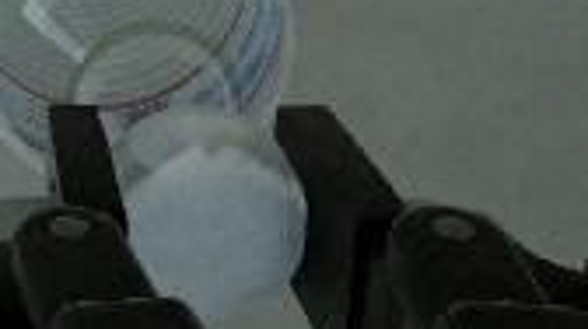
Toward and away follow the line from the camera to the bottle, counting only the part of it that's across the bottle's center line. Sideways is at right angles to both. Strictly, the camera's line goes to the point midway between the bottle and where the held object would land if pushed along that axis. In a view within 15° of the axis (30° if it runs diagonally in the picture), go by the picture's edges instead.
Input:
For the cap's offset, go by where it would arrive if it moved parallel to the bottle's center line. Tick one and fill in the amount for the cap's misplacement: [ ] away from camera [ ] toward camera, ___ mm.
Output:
Away from camera, 6.7 mm
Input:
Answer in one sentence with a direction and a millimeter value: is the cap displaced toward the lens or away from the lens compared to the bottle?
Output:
It is displaced 6.7 mm away from the lens.
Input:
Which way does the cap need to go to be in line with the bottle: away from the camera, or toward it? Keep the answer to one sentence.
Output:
It needs to go toward the camera.
